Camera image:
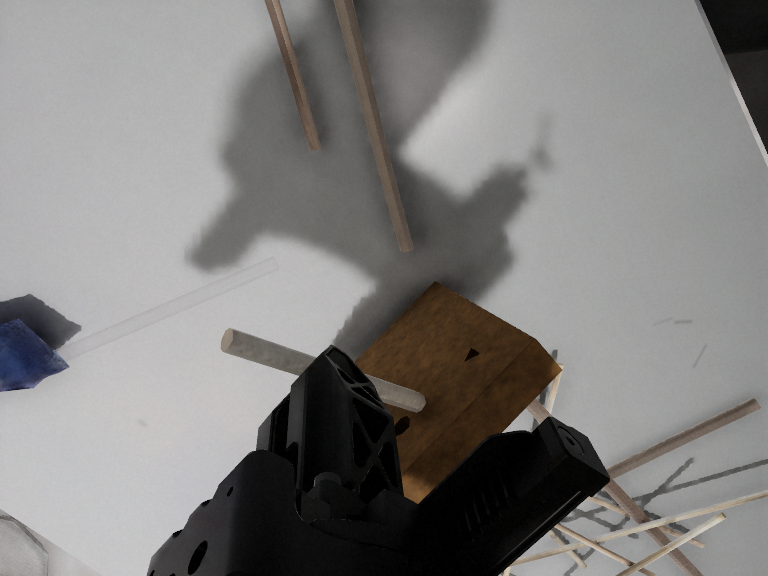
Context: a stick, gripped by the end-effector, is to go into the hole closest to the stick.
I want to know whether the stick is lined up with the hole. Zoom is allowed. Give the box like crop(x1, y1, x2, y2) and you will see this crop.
crop(340, 310, 490, 460)
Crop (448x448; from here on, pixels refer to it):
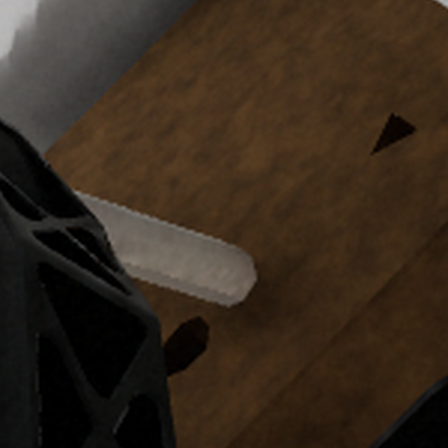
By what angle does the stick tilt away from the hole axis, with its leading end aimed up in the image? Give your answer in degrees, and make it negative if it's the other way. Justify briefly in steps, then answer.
Leading end at (234, 276)
20 mm back along its center line: (118, 239)
If it were straight, that would be at (128, 173)
The difference has a component of 55.1 px down in the image
At about 8.77 px/mm, that's 55.1 / 8.77 = 6.3 mm
Its back end leans asin(6.3 / 20) = 18° that way, so its leading end points up in the image
Answer: 18
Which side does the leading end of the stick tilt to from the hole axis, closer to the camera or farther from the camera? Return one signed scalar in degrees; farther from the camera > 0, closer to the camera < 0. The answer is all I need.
17
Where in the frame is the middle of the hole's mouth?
(183, 346)
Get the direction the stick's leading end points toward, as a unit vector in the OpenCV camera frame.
[0.69, 0.33, 0.65]
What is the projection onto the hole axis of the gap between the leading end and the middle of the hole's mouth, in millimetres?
1.9 mm
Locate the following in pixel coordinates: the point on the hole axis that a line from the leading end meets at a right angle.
(173, 336)
